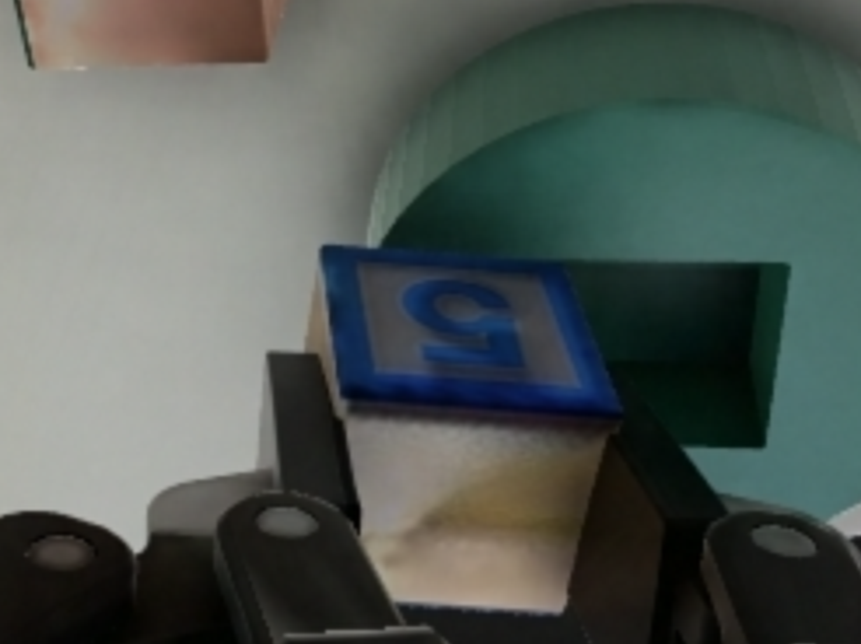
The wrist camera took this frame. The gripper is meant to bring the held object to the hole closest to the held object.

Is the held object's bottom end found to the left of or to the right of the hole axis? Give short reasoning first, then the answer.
Leading end at (421, 350), hole at (650, 357)
Gap along the axis ≈ 10.3 mm
Pushed straight in, it lands at (426, 298)
Its miss has a component of 223.5 px to the left
Scale that way ≈ 8.22 px/mm
Offset = 223.5 / 8.22 = 27.2 mm
Final answer: Left
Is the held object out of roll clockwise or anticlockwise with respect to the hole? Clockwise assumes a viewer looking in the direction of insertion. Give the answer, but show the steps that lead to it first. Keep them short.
Across its leading end, its midline runs from (304, 341) to (538, 359)
Matched to the hole, that would run from (303, 361) to (541, 339)
So it's rolled about 12° clockwise
Final answer: Clockwise
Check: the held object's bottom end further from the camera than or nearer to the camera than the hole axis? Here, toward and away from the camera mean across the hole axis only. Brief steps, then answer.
Leading end at (421, 350), hole at (650, 357)
Gap along the axis ≈ 10.3 mm
Pushed straight in, it lands at (426, 298)
Its miss has a component of 58.4 px nearer to the camera
Scale that way ≈ 6.24 px/mm
Offset = 58.4 / 6.24 = 9.4 mm
Final answer: Nearer
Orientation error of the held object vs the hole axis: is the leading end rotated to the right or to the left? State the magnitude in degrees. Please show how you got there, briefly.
Leading end at (421, 350)
20 mm back along its center line: (446, 458)
If it were straight, that would be at (411, 468)
The difference has a component of 35.2 px to the right
At about 9.32 px/mm, that's 35.2 / 9.32 = 3.8 mm
Its back end leans asin(3.8 / 20) = 11° that way, so its leading end points to the left
Final answer: 11° left
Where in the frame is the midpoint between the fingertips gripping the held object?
(429, 445)
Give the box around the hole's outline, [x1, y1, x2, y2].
[526, 259, 791, 449]
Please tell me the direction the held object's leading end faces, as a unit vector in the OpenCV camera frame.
[0.01, -0.52, 0.86]
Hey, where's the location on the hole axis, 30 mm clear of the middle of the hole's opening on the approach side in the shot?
(669, 535)
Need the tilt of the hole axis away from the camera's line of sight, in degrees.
40
